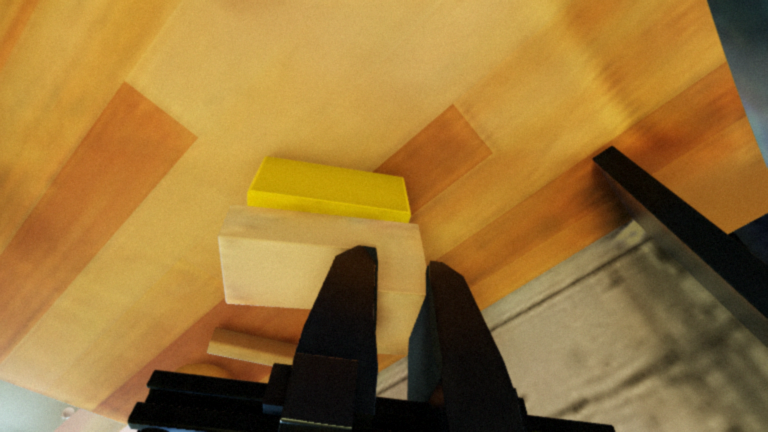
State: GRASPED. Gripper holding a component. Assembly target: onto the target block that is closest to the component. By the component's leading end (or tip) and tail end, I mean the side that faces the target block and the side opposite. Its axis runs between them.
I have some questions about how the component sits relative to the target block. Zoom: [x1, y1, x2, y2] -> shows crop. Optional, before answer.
[210, 60, 530, 380]
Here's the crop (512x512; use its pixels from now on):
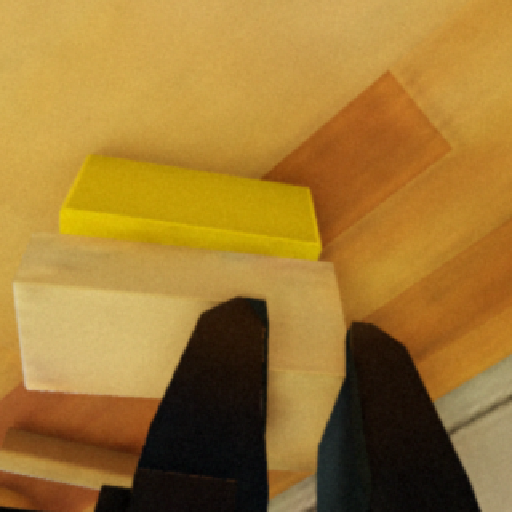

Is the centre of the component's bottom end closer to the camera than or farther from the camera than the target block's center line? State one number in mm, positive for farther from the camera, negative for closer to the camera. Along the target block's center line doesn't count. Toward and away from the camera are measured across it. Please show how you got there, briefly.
Leading end at (183, 299), target block at (187, 278)
Gap along the axis ≈ 18.4 mm
Pushed straight on, it lands at (189, 250)
Its miss has a component of 28.5 px closer to the camera
Scale that way ≈ 3.45 px/mm
Offset = 28.5 / 3.45 = 8.3 mm
Final answer: -8.3

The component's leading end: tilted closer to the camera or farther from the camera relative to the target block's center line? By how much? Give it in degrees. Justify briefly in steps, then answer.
Leading end at (183, 299)
10 mm back along its center line: (179, 335)
If it were straight, that would be at (179, 332)
The difference has a component of 3.3 px farther from the camera
At about 3.89 px/mm, that's 3.3 / 3.89 = 0.8 mm
Its tail end leans asin(0.8 / 10) = 5° that way, so its leading end points closer to the camera
Final answer: closer, 5 degrees

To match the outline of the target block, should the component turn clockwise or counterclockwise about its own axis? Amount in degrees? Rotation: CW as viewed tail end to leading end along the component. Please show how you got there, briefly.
Across its leading end, its midline runs from (38, 286) to (318, 312)
Matched to the target block, that would run from (38, 284) to (317, 314)
So it's rolled about 1° counterclockwise
Final answer: clockwise, 1 degree

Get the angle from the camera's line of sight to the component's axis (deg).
44 degrees

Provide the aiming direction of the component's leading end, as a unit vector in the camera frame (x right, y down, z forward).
[-0.05, -0.63, 0.78]
